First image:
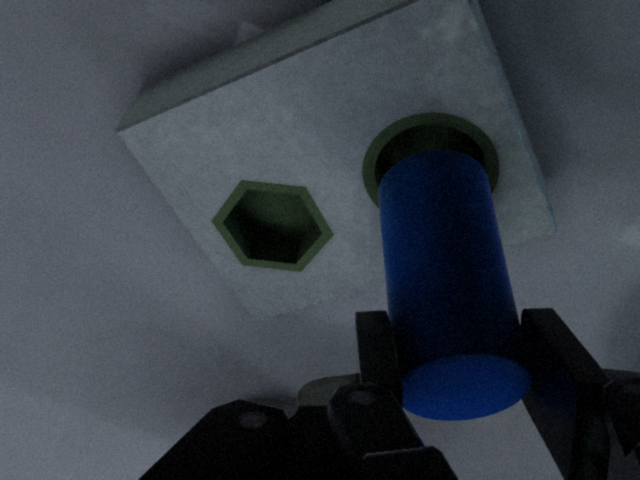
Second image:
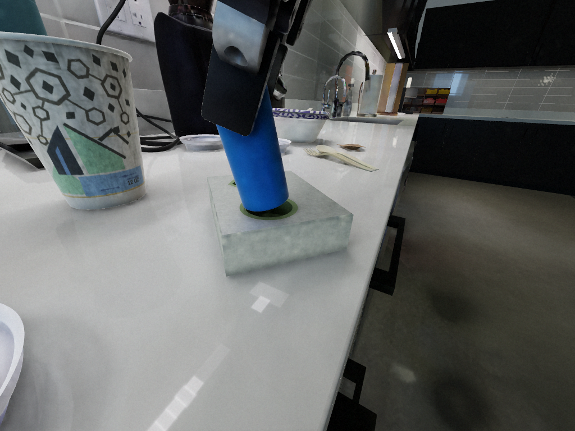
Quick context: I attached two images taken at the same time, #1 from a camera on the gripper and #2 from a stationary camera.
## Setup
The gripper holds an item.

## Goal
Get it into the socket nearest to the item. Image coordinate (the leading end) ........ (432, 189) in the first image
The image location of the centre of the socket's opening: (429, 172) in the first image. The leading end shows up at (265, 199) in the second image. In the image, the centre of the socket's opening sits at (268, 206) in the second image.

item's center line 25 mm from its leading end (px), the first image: (444, 261)
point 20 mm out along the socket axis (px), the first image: (431, 216)
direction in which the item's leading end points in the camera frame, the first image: [-0.01, -0.76, 0.65]
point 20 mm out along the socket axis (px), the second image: (268, 176)
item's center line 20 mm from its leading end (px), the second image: (258, 168)
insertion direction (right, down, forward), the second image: [-0.03, 0.89, 0.45]
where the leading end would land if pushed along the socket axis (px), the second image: (266, 206)
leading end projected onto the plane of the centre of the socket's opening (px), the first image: (432, 178)

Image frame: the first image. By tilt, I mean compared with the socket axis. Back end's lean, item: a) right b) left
a

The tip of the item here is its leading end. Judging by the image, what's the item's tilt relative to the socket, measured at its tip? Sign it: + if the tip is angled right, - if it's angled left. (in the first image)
-5.3°

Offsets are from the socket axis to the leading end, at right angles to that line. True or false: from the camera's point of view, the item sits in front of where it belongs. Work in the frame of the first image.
False

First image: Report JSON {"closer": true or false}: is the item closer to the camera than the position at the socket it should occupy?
{"closer": false}

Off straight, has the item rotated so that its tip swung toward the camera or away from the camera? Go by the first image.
Toward the camera

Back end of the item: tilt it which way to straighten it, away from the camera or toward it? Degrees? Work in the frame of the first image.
Toward the camera, 12.1°

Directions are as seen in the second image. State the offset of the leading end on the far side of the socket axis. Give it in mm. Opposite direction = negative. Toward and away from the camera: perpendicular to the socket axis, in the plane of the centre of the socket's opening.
-0.5
